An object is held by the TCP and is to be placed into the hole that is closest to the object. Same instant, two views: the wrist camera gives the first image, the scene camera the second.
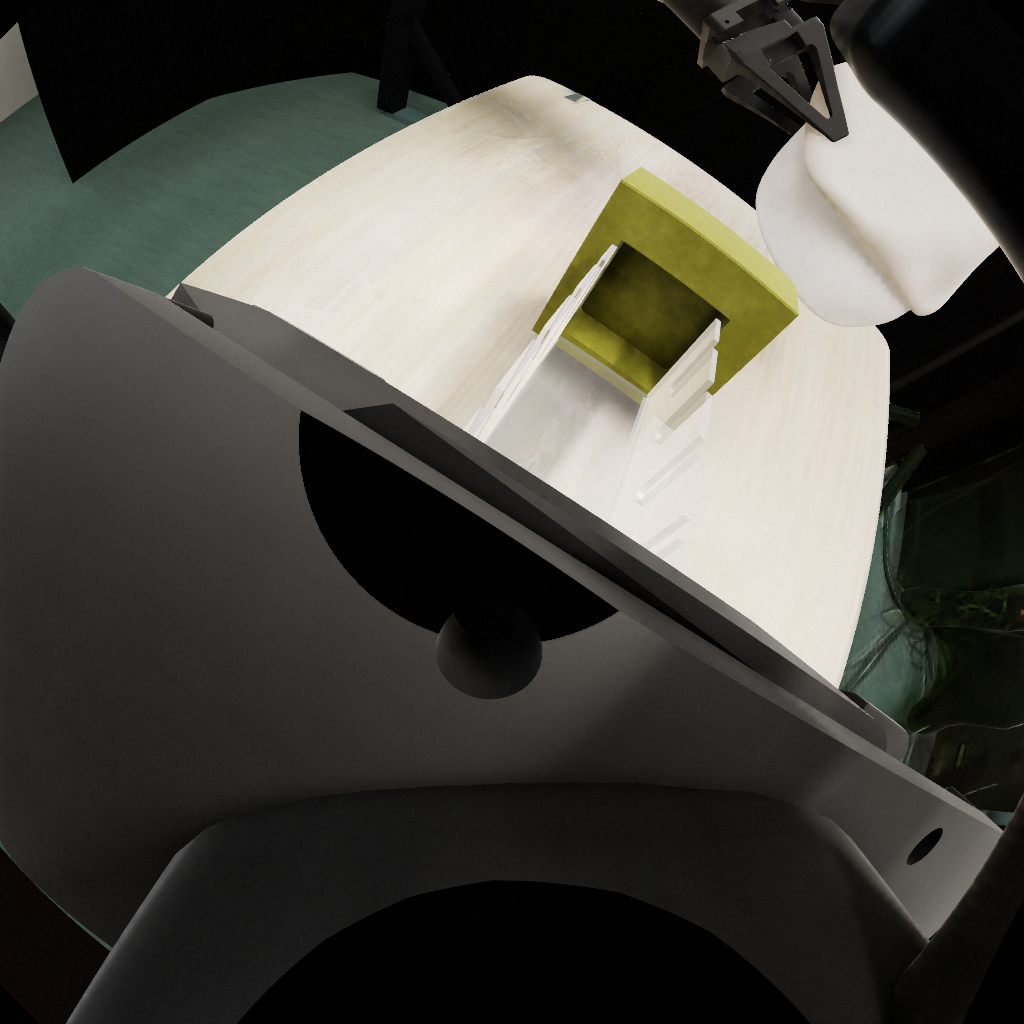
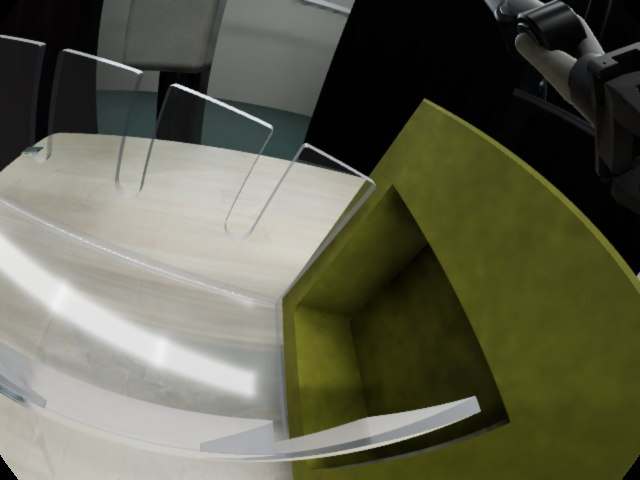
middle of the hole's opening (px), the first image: (642, 323)
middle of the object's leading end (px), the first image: (633, 327)
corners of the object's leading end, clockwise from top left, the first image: (612, 243), (720, 320), (648, 400), (553, 335)
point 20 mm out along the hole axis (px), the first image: (633, 340)
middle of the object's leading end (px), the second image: (330, 335)
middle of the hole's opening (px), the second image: (351, 344)
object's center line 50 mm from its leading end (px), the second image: (148, 289)
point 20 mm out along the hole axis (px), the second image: (287, 334)
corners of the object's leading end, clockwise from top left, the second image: (375, 181), (483, 410), (286, 461), (274, 302)
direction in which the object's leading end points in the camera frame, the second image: [0.83, 0.33, 0.45]
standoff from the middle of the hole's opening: 5.7 mm
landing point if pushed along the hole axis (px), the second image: (346, 337)
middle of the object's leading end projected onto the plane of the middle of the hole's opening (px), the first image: (635, 322)
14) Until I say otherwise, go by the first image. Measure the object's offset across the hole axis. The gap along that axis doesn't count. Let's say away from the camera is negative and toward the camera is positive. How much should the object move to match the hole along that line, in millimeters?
+1.3 mm
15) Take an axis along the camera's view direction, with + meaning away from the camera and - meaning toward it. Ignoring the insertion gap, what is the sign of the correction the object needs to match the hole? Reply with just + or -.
-
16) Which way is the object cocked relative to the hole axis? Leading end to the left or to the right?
left
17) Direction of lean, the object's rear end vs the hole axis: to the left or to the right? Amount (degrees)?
right, 1.9°
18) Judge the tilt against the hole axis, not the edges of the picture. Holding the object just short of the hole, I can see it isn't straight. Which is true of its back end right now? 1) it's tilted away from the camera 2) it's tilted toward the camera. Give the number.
2
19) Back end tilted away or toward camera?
toward
